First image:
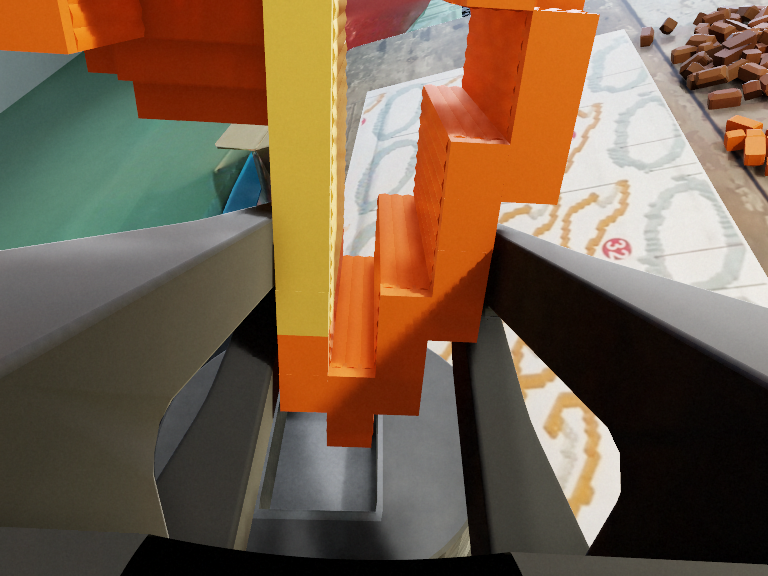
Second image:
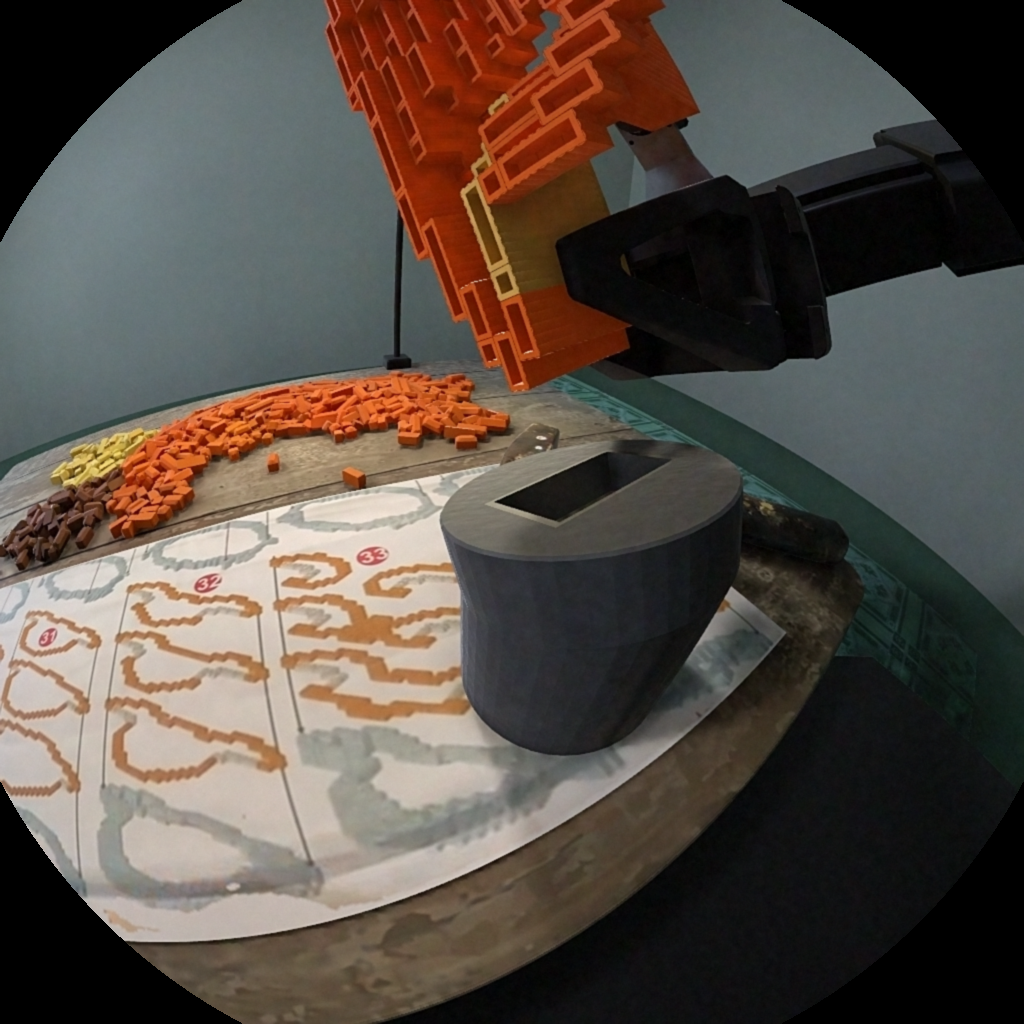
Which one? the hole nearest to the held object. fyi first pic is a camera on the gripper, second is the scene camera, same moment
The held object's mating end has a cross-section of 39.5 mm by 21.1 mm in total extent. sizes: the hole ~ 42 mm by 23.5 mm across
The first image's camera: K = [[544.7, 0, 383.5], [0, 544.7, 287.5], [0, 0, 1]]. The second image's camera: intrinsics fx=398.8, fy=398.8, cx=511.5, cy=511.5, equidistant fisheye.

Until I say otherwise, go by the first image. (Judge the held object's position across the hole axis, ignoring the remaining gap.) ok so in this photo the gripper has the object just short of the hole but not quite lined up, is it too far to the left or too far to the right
too far to the right
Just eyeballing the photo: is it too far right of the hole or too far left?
It's too far right.
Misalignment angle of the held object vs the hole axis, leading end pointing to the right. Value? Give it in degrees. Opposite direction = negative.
-1
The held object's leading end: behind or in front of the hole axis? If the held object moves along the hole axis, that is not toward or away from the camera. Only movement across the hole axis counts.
in front
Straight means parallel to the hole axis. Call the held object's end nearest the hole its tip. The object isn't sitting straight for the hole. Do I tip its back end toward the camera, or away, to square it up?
Toward
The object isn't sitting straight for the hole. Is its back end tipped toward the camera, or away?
Away
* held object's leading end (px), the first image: [353, 369]
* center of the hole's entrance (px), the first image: [326, 425]
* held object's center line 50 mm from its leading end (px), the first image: [364, 89]
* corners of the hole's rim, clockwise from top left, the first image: [288, 359], [378, 362], [377, 511], [257, 508]
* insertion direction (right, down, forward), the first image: [-0.05, 0.80, 0.59]
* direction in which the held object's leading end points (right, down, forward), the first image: [-0.06, 0.87, 0.49]
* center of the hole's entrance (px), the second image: [588, 479]
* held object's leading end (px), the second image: [576, 367]
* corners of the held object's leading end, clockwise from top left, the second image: [510, 392], [611, 351], [631, 348], [530, 390]
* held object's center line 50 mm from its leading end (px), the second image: [516, 188]
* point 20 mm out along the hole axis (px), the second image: [575, 399]
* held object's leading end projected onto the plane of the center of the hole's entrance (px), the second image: [593, 465]
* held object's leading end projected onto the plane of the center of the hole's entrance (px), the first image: [351, 458]
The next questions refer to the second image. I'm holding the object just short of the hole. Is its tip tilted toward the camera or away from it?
Away from the camera.
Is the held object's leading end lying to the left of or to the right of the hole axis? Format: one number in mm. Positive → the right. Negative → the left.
2
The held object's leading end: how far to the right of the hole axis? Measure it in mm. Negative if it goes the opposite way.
2
